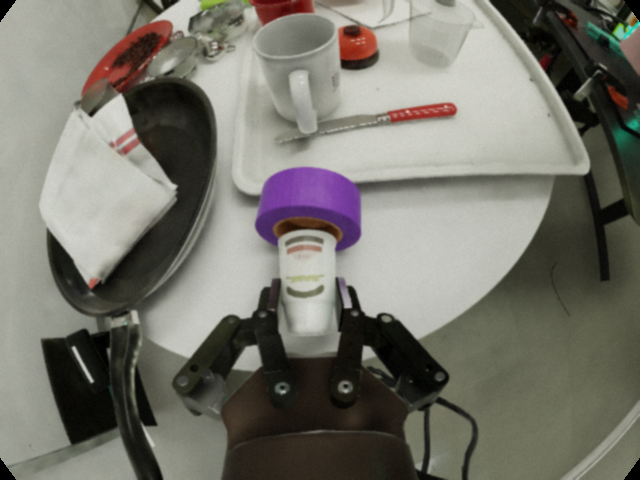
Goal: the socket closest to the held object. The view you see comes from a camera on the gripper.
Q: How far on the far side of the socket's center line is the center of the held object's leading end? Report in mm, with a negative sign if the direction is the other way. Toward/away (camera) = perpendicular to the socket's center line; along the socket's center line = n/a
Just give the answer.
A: 5.0
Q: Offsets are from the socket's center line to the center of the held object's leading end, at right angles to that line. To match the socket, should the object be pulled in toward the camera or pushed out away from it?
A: Pulled in
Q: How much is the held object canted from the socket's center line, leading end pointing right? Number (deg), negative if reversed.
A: -6
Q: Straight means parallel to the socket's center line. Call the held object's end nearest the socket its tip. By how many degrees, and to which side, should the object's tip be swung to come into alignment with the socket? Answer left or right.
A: 6 degrees, right
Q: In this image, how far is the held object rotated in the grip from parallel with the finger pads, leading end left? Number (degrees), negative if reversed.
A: 1
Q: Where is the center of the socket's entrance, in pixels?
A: [307, 234]
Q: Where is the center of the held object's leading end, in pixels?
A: [307, 241]
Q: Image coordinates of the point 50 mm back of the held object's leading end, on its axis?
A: [308, 306]
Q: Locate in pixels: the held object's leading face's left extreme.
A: [278, 241]
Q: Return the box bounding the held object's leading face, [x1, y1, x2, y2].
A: [278, 228, 336, 252]
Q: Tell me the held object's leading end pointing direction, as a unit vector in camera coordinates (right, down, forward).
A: [-0.04, -0.92, 0.40]
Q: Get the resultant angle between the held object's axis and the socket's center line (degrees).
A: 6°
